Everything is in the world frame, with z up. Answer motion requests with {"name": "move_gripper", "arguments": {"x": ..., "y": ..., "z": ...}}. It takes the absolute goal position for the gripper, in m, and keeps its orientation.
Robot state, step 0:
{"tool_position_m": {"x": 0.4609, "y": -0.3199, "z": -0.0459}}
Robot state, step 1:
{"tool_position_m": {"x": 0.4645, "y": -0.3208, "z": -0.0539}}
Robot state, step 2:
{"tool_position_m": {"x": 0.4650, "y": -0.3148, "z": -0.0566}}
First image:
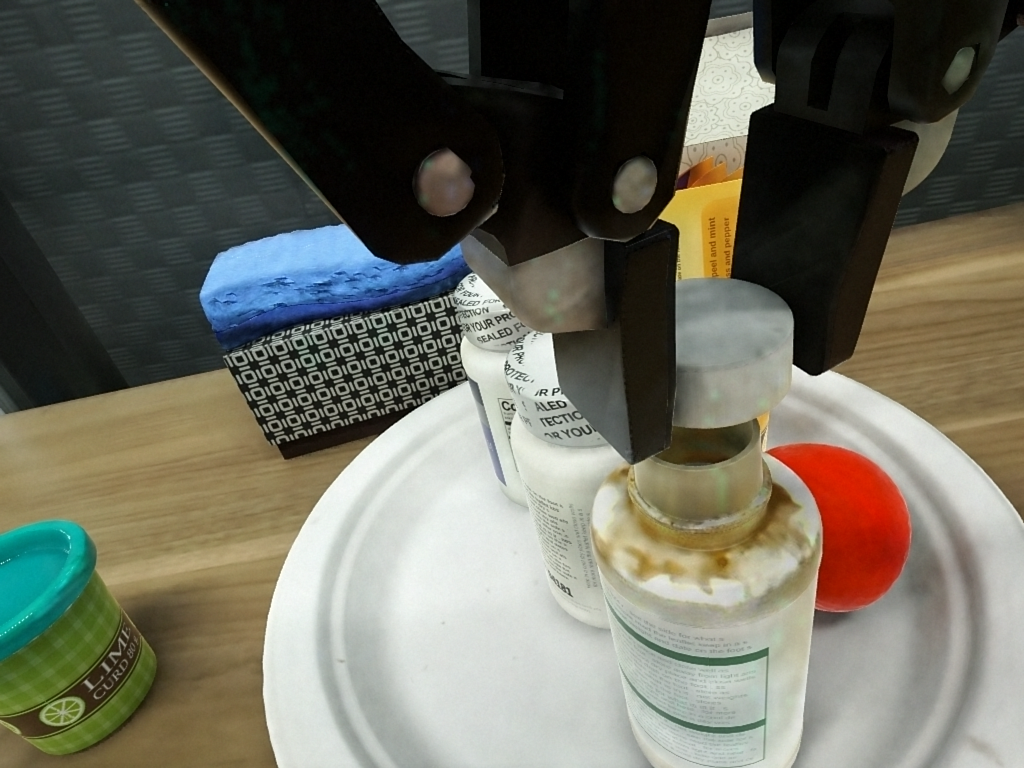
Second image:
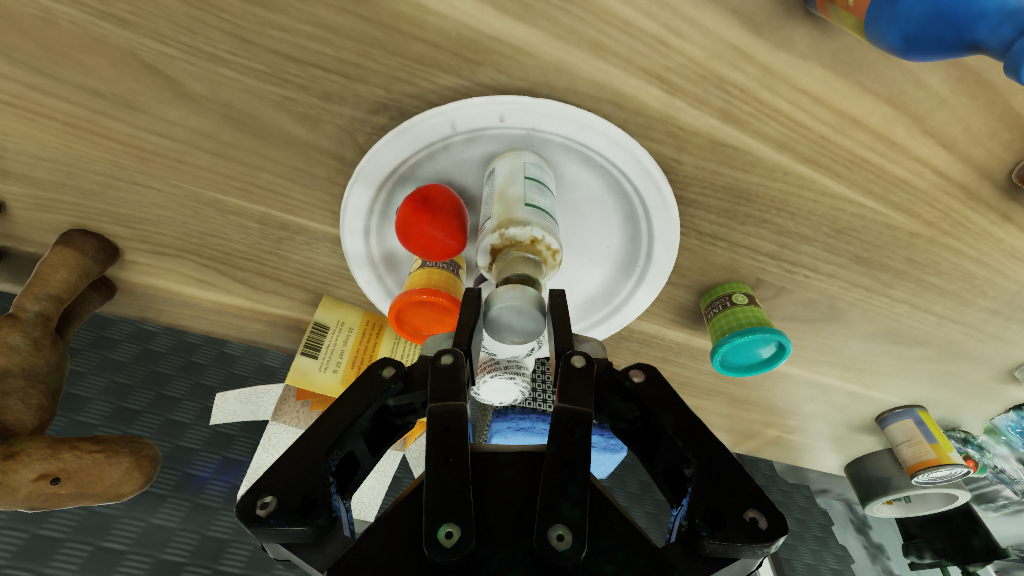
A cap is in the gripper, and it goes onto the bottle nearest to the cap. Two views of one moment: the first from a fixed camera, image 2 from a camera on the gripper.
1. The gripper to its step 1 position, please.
{"name": "move_gripper", "arguments": {"x": 0.4645, "y": -0.3208, "z": -0.0539}}
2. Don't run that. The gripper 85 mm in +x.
{"name": "move_gripper", "arguments": {"x": 0.5500, "y": -0.3148, "z": -0.0566}}
